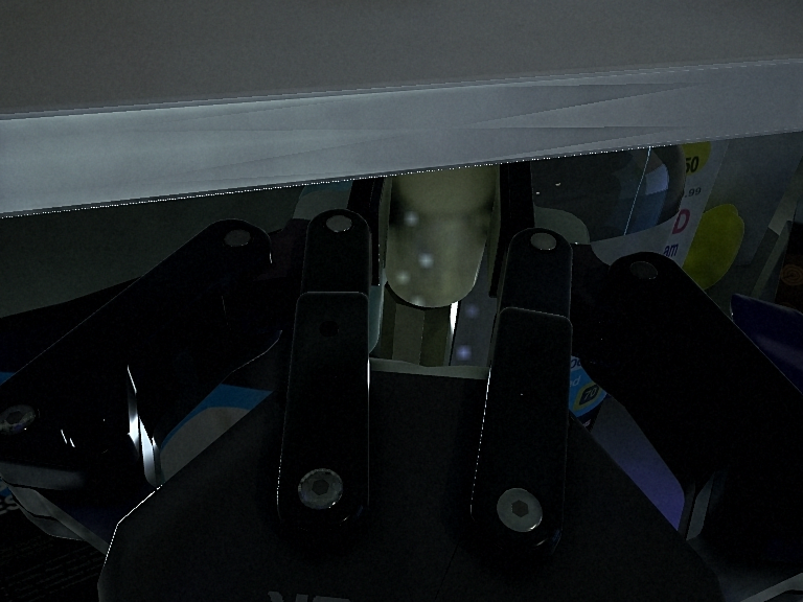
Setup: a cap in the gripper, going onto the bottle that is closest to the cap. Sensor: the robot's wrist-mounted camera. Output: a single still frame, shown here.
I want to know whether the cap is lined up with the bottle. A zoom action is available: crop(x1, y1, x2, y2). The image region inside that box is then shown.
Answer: crop(360, 110, 630, 380)
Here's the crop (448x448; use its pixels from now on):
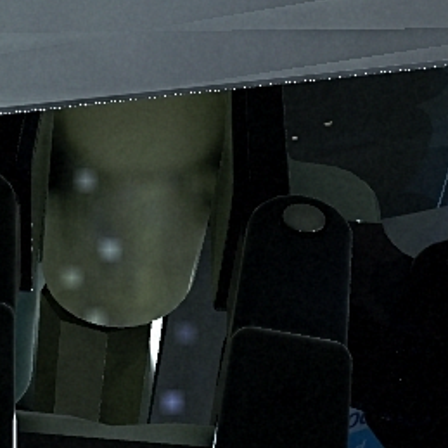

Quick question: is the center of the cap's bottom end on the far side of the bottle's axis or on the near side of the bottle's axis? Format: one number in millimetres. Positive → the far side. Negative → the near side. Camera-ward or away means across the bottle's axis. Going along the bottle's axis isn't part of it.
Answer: -0.3

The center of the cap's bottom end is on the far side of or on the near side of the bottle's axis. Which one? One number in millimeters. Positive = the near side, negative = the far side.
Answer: 0.3

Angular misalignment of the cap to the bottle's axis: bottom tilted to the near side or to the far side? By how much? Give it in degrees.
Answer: 14° to the far side
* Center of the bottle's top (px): (103, 293)
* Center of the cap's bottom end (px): (118, 269)
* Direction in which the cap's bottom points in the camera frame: [-0.04, 0.60, 0.80]
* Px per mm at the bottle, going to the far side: 3.7
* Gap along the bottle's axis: 5.4 mm
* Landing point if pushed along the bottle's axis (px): (115, 295)
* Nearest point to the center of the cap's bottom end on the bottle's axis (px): (106, 267)
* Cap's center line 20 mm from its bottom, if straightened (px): (130, 164)
